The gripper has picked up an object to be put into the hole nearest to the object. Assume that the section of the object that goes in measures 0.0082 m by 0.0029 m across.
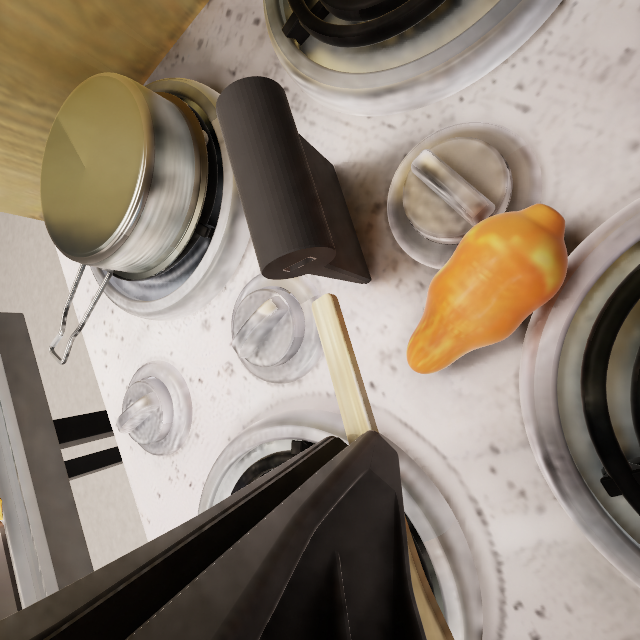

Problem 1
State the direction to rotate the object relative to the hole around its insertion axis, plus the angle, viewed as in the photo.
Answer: clockwise, 10°
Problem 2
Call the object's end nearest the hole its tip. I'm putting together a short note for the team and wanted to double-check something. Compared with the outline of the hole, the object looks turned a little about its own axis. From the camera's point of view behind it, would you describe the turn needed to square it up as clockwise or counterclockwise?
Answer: Clockwise
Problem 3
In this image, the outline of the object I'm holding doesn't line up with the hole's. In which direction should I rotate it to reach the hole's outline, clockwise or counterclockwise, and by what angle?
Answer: Clockwise, 10°.
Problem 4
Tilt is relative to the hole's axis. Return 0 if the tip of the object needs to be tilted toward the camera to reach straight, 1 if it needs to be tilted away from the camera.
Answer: 0
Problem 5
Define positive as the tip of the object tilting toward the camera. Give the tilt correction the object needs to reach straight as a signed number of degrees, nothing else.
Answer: 12
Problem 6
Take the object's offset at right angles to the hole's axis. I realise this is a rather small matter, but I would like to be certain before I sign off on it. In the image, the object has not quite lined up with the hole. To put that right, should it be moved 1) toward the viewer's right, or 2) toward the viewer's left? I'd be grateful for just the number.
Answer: 2
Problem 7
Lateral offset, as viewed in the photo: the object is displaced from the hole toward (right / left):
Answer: Right
